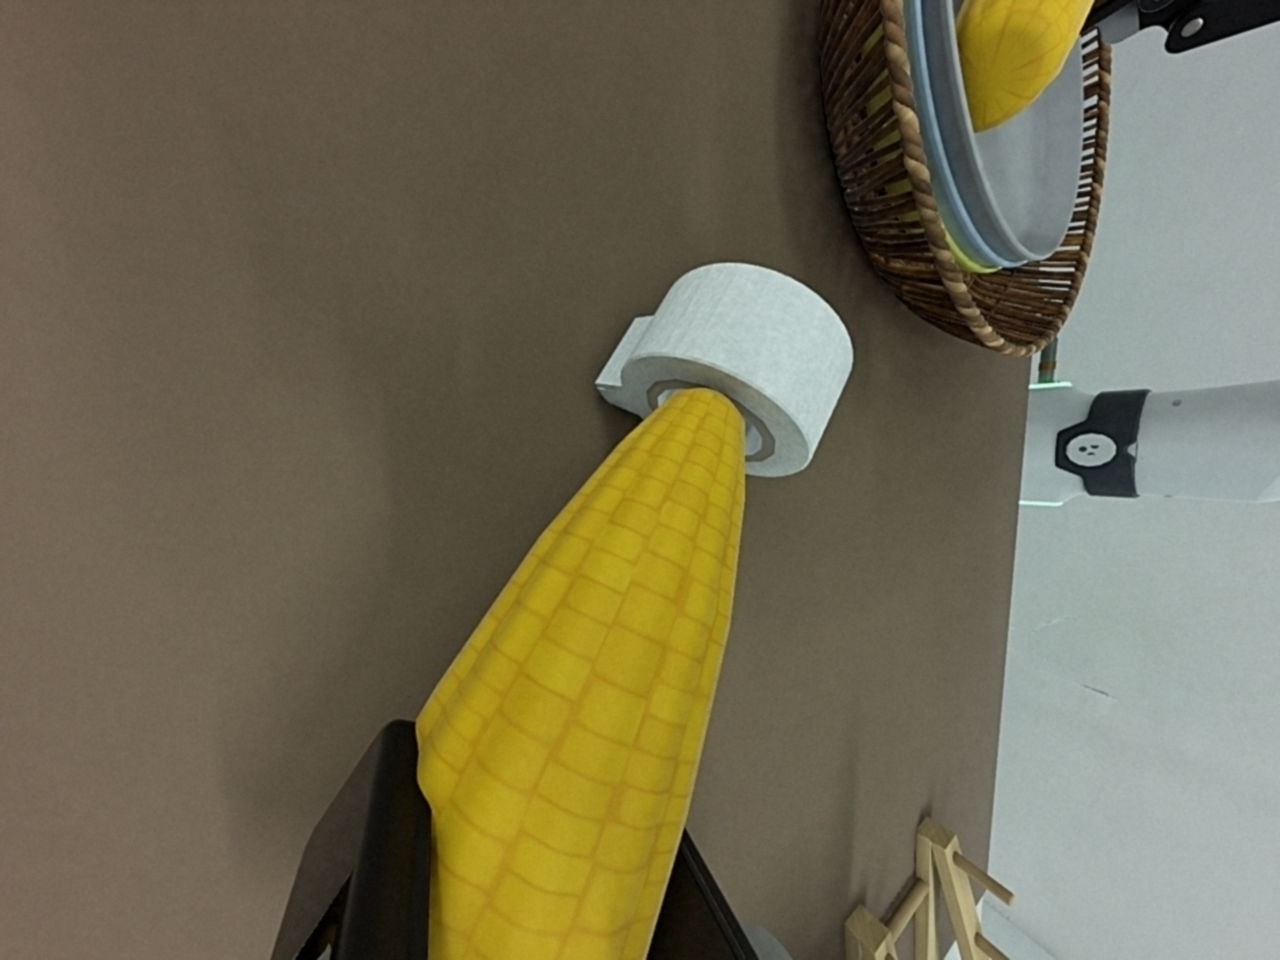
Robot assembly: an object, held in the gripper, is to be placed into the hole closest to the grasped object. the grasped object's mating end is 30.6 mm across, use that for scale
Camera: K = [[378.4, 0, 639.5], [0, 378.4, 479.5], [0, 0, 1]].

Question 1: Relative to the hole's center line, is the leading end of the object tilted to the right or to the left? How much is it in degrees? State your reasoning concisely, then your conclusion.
Leading end at x=710, y=402
50 mm back along its center line: x=621, y=605
If it were straight, that would be at x=606, y=596
The difference has a component of 17.3 px to the right
At about 4.94 px/mm, that's 17.3 / 4.94 = 3.5 mm
Its back end leans asin(3.5 / 50) = 4° that way, so its leading end points to the left
Answer: 4° left
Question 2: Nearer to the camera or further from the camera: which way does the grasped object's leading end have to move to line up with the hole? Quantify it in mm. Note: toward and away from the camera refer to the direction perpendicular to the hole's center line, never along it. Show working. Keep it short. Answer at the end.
Leading end at x=710, y=402, hole at x=707, y=424
Gap along the axis ≈ 2.6 mm
Pushed straight in, it lands at x=715, y=394
Its miss has a component of 30.9 px nearer to the camera
Scale that way ≈ 1.74 px/mm
Offset = 30.9 / 1.74 = 17.8 mm
Answer: 17.8 mm further
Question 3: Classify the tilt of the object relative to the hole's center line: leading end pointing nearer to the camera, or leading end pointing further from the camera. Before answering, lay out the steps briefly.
If it were straight, the object would be seen about 63° from end-on
It's seen about 57° from end-on
Its back end leans 63 - 57 = 6° nearer to the camera, so its leading end points further from the camera
Answer: Further
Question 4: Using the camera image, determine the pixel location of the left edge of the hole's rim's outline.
x=657, y=399
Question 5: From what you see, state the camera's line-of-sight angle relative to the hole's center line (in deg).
66
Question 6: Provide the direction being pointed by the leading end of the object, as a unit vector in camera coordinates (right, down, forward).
[0.41, -0.86, 0.31]
